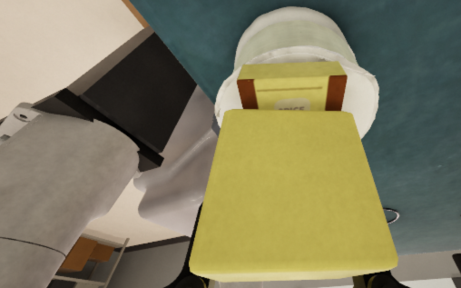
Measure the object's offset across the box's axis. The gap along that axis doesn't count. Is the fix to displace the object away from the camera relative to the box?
Yes
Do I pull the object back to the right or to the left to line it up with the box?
right
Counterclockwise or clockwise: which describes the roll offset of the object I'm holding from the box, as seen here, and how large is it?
Clockwise, 7°.
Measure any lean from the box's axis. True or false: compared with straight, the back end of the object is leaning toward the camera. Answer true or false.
false
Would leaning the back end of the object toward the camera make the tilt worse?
No
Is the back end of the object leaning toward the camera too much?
No
